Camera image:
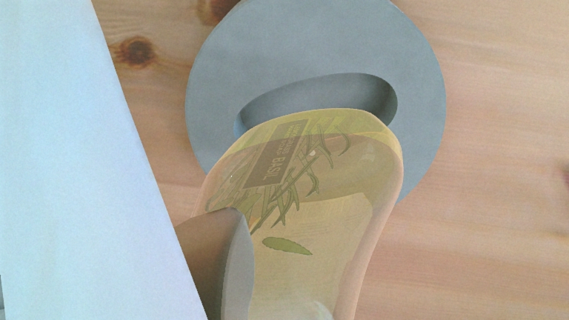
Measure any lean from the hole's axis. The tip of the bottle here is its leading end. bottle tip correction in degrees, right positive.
-10

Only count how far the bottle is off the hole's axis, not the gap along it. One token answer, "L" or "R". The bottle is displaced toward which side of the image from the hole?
L

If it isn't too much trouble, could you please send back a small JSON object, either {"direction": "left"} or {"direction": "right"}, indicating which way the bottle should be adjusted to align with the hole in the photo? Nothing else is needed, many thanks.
{"direction": "right"}

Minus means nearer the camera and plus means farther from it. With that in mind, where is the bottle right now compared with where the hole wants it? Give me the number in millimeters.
+4.4 mm

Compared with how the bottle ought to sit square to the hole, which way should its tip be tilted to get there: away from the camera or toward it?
Away from the camera

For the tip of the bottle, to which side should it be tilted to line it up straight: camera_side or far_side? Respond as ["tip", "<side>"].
["tip", "far_side"]
